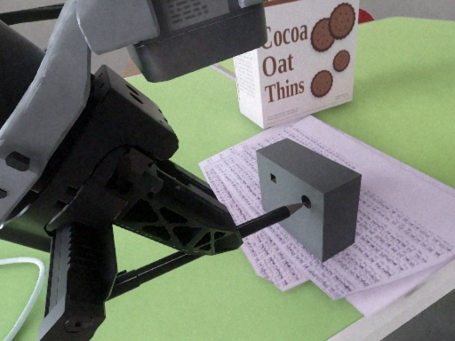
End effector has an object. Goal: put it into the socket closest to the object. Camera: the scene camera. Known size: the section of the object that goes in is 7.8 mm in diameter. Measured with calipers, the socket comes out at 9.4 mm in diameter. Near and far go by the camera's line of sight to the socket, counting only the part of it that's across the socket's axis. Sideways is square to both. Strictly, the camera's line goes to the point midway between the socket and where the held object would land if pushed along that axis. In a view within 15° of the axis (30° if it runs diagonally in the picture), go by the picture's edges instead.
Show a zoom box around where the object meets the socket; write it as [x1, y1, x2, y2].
[260, 150, 360, 250]
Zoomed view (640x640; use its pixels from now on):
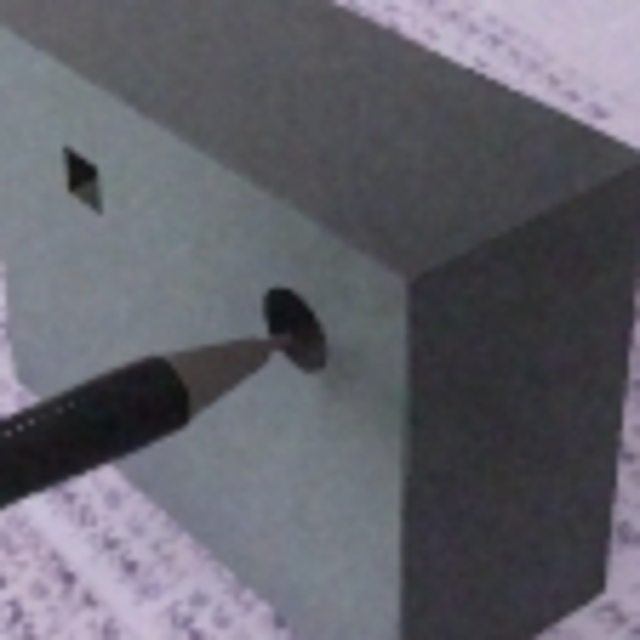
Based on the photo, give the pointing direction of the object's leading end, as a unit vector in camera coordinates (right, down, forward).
[0.87, -0.29, 0.40]
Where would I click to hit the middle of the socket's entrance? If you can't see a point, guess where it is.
(295, 329)
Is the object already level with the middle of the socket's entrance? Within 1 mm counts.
yes
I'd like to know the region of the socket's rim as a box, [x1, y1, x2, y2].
[263, 286, 328, 372]
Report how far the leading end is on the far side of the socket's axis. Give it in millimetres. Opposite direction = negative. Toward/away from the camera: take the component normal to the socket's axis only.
+0.2
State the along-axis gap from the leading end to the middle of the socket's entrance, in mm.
0.7
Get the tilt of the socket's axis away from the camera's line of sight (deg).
59
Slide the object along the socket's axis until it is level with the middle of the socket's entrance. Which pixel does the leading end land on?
(296, 333)
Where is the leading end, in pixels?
(290, 336)
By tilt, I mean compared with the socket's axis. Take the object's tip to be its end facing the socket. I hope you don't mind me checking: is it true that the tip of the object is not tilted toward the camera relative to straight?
Yes
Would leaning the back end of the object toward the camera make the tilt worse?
Yes
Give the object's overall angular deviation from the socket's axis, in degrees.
6
